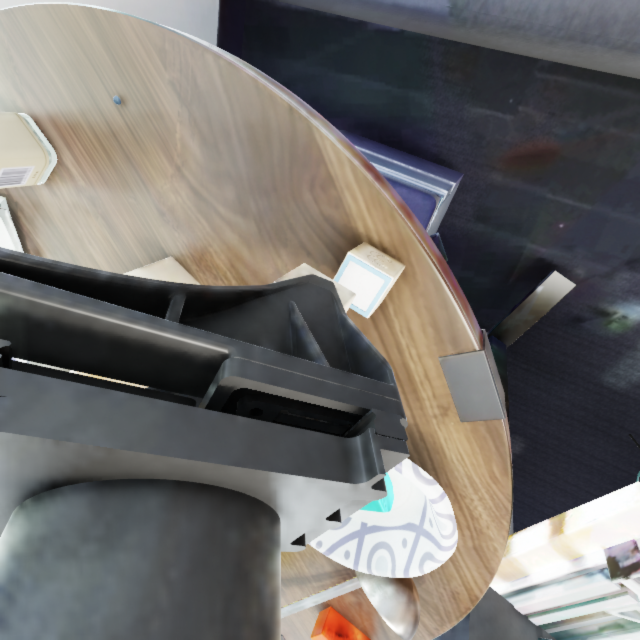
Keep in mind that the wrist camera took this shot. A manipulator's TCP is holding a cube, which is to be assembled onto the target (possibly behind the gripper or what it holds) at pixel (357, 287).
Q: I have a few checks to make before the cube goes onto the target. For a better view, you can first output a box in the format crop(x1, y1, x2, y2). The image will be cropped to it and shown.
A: crop(250, 200, 410, 360)
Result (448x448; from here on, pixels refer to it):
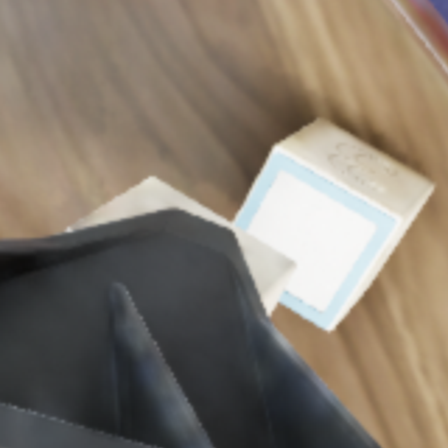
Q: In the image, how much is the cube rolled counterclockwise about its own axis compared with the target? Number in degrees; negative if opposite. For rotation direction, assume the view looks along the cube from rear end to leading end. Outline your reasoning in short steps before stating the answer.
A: Across its leading end, its midline runs from [123, 239] to [264, 325]
Matched to the target, that would run from [123, 238] to [264, 326]
So it's rolled about 1° counterclockwise
=> +1
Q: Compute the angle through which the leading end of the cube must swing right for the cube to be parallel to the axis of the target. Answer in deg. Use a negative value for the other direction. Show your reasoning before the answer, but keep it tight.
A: Leading end at [193, 282]
10 mm back along its center line: [170, 305]
If it were straight, that would be at [170, 303]
The difference has a component of 0.4 px right
At about 5.39 px/mm, that's 0.4 / 5.39 = 0.1 mm
Its rear end leans asin(0.1 / 10) = 1° that way, so its leading end points left
=> +1
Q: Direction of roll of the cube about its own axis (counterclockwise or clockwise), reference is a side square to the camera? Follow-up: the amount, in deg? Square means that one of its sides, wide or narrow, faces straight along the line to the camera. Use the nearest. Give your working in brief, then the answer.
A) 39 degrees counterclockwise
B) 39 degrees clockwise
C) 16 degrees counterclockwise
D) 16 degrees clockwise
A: Across its leading end, its midline runs from [123, 239] to [264, 325]
Square to the camera, that would run from [133, 223] to [252, 341]
So it's rolled about 16° counterclockwise
=> C
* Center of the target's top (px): [301, 243]
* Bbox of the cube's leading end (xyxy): [97, 172, 300, 384]
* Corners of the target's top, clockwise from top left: [273, 146], [398, 222], [327, 334], [213, 262]
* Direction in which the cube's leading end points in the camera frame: [0.39, -0.44, 0.81]
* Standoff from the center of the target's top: 26.9 mm
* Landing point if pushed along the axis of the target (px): [245, 232]
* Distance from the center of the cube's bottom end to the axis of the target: 11.7 mm
